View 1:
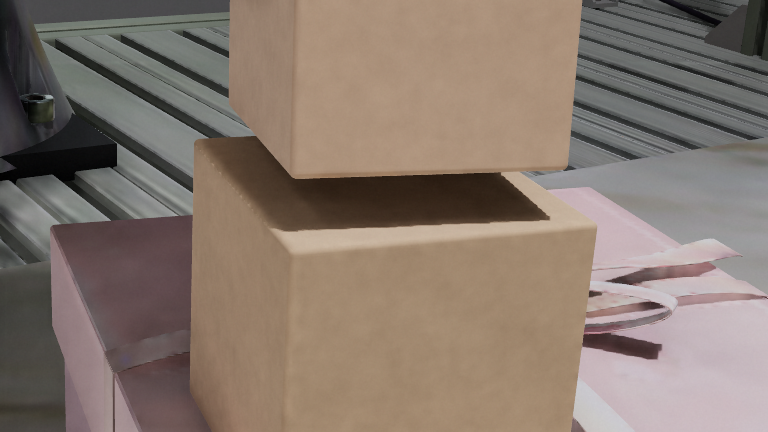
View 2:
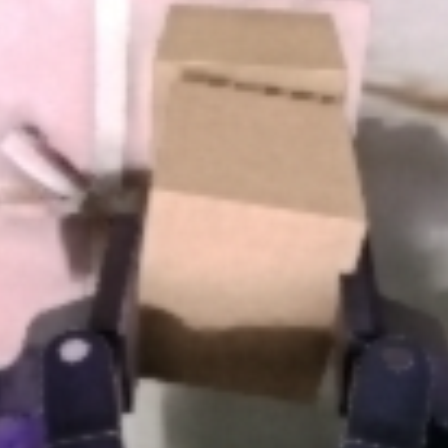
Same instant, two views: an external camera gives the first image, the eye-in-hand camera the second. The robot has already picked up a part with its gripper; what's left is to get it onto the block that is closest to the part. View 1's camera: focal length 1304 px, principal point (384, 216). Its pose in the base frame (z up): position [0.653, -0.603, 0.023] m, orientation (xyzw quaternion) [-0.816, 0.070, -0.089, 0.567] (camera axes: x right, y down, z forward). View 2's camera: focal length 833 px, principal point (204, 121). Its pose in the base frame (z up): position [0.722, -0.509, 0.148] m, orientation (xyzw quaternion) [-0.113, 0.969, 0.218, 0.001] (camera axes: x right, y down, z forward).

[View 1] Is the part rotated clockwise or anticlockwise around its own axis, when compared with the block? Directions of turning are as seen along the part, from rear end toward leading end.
Clockwise
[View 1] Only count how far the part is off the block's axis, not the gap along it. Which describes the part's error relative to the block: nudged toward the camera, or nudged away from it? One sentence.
It's nudged away from the camera.
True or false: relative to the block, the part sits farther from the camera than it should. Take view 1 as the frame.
True
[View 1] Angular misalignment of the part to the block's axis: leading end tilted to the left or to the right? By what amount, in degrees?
Right, 1.2°
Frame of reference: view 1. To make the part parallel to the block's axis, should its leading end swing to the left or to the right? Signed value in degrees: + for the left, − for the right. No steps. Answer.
+1.2
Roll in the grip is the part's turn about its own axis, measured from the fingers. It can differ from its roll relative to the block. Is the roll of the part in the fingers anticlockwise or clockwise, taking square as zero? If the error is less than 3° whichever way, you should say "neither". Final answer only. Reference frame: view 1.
Clockwise
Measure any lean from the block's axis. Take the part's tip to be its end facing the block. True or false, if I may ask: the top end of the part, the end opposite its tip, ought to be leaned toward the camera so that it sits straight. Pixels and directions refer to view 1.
True
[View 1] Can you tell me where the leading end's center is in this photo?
(385, 136)
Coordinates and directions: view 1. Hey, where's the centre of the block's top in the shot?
(383, 177)
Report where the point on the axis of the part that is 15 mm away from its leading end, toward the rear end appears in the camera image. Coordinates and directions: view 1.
(389, 42)
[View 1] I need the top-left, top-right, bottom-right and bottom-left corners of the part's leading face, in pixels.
(227, 106), (456, 103), (569, 171), (291, 180)
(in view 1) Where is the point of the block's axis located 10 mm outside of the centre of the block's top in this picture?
(387, 116)
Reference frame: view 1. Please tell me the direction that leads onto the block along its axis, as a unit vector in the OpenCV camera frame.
[-0.07, 0.94, 0.34]
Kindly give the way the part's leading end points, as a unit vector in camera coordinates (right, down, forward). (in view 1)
[-0.05, 0.96, 0.28]
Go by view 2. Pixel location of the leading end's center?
(242, 176)
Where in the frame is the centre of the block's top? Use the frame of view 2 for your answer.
(243, 161)
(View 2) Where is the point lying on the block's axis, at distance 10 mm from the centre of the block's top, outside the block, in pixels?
(243, 180)
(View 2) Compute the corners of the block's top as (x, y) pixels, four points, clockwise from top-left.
(151, 59), (351, 72), (327, 254), (146, 241)
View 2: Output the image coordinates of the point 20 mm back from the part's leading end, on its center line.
(241, 223)
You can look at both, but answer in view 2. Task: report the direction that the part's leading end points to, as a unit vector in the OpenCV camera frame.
[0.06, -0.48, 0.88]
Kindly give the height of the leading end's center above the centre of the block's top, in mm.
7 mm
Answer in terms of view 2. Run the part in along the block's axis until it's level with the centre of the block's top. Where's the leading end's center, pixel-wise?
(242, 164)
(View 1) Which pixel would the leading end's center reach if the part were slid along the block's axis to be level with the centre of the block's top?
(382, 175)
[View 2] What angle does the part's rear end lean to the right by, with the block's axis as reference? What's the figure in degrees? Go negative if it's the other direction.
-0.4
